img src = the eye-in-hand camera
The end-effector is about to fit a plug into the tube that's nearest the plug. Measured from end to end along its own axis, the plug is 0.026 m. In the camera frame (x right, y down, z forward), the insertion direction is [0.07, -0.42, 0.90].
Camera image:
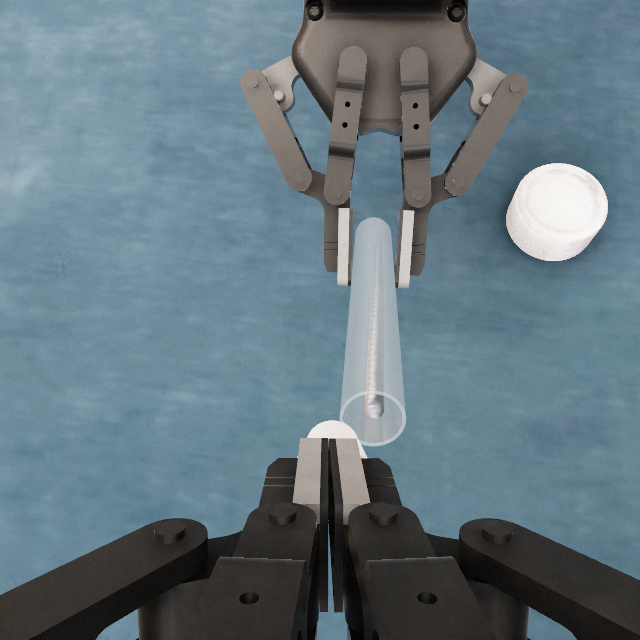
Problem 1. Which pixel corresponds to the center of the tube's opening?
[372, 419]

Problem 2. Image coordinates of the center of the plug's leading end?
[332, 445]

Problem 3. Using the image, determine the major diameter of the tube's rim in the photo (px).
58

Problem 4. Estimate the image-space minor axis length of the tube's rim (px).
49

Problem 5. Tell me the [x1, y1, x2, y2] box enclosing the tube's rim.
[343, 394, 401, 444]

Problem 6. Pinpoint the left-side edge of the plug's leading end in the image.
[305, 444]

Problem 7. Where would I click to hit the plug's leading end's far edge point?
[331, 470]

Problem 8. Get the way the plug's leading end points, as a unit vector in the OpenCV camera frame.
[0.02, -0.16, 0.99]

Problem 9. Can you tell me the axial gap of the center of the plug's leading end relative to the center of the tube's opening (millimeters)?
20.4

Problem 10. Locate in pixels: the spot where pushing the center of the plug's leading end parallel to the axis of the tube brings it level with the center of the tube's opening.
[335, 406]

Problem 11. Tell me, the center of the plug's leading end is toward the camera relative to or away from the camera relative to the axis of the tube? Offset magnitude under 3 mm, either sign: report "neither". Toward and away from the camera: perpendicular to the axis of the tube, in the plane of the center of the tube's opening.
toward

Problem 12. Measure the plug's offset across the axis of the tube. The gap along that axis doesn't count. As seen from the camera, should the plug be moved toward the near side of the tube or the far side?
far

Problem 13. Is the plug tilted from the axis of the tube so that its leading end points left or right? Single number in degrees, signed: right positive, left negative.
-3

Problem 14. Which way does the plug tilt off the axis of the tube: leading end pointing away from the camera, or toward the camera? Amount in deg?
16° away

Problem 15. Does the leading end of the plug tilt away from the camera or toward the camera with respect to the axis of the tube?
away
